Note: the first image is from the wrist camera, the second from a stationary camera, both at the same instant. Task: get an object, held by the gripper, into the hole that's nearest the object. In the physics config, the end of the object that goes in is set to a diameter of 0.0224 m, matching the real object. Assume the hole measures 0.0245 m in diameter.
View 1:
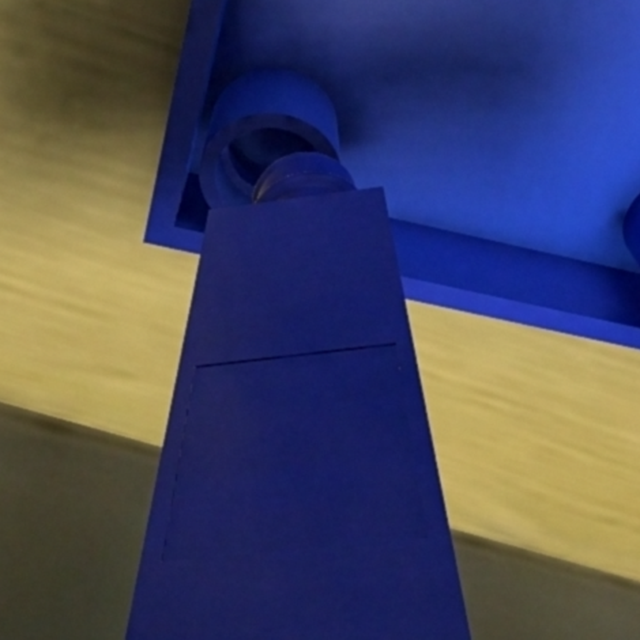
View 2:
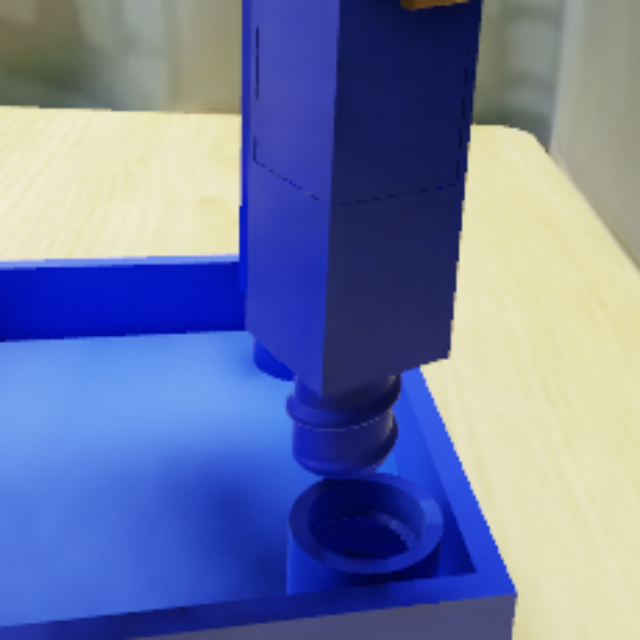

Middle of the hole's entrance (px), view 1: (270, 177)
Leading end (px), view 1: (306, 193)
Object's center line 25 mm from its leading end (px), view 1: (307, 268)
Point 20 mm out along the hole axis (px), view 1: (266, 228)
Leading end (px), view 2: (340, 451)
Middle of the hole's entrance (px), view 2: (366, 518)
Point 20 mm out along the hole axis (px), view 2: (372, 434)
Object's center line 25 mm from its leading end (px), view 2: (346, 343)
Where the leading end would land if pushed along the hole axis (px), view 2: (337, 499)
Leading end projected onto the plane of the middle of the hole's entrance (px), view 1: (306, 165)
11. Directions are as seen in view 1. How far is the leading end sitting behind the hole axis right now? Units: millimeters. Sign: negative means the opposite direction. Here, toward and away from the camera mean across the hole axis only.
-3
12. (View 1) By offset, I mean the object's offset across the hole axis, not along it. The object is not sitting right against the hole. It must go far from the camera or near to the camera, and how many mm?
Far from the camera, by 3 mm.
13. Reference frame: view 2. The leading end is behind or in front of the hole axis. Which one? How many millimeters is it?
6 mm behind
